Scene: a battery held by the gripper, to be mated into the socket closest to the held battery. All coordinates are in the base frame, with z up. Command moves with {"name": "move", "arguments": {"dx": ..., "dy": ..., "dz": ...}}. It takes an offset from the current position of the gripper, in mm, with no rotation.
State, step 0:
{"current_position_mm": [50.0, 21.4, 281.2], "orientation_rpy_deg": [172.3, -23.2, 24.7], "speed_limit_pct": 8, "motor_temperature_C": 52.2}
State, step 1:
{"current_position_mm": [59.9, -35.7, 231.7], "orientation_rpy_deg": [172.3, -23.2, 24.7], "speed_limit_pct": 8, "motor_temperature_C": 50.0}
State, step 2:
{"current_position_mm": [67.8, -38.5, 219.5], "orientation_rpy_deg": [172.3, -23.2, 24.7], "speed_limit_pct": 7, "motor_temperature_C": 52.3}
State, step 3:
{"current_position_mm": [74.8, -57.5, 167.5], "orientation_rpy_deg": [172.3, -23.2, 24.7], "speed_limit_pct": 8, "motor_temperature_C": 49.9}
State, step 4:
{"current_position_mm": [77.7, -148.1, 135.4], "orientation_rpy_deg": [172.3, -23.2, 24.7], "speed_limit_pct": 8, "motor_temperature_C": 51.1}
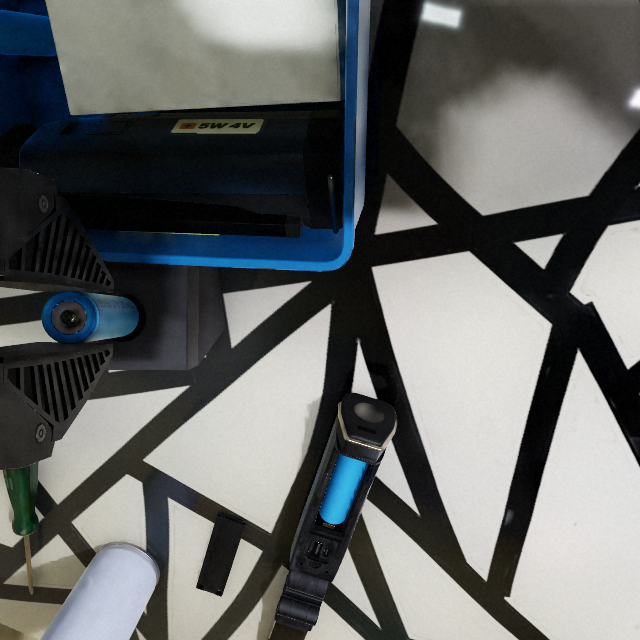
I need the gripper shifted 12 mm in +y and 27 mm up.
{"name": "move", "arguments": {"dx": 0.0, "dy": 12.0, "dz": 27.0}}
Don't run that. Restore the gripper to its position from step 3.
{"name": "move", "arguments": {"dx": -2.9, "dy": 90.6, "dz": 32.1}}
